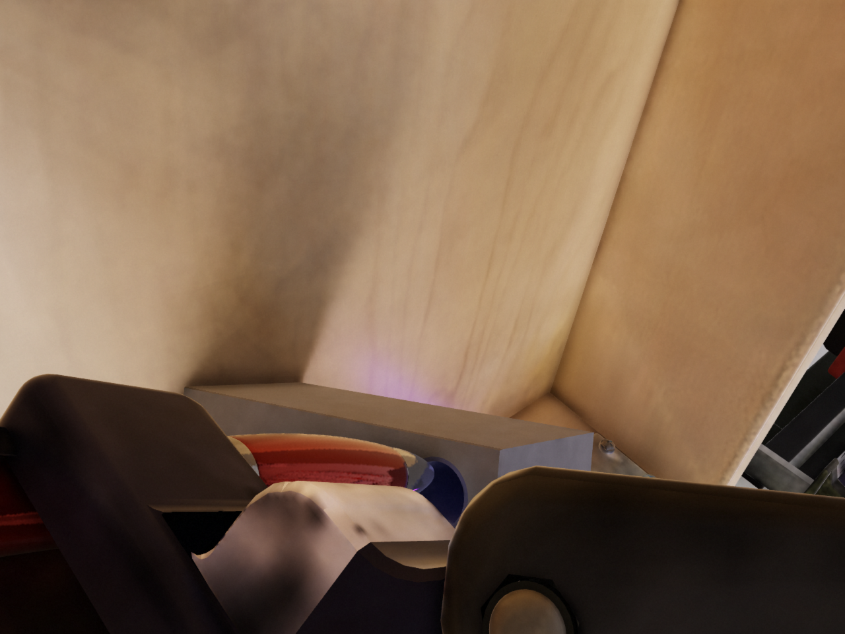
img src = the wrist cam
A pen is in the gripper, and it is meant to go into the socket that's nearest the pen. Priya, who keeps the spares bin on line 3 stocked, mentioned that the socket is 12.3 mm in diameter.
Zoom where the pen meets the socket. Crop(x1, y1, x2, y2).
crop(270, 370, 510, 610)
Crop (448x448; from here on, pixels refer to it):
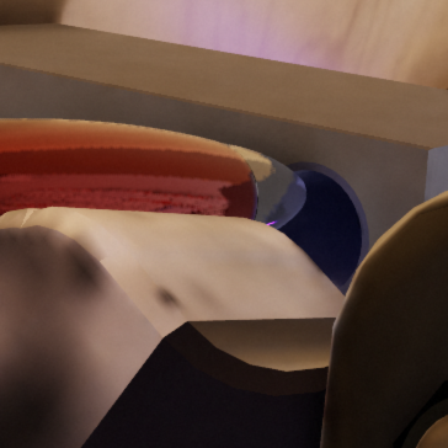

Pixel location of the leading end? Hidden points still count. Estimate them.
(291, 193)

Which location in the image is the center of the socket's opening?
(309, 232)

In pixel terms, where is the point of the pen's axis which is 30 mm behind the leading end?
(111, 204)

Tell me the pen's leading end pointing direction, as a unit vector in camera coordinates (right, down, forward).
[0.49, 0.14, 0.86]

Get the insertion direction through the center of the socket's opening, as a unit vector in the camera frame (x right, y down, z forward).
[0.58, 0.04, 0.81]

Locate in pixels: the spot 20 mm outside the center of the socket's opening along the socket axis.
(179, 264)

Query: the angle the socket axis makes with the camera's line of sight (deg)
36 degrees

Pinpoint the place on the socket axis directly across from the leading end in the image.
(297, 235)

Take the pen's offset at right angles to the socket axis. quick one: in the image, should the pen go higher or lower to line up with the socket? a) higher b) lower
b

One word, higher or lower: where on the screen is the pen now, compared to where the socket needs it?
higher

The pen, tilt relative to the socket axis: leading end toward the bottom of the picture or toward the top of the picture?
down

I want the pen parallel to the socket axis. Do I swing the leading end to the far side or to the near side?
near side

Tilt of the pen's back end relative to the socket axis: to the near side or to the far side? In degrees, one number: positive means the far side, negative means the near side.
-8

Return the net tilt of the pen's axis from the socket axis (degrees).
8 degrees
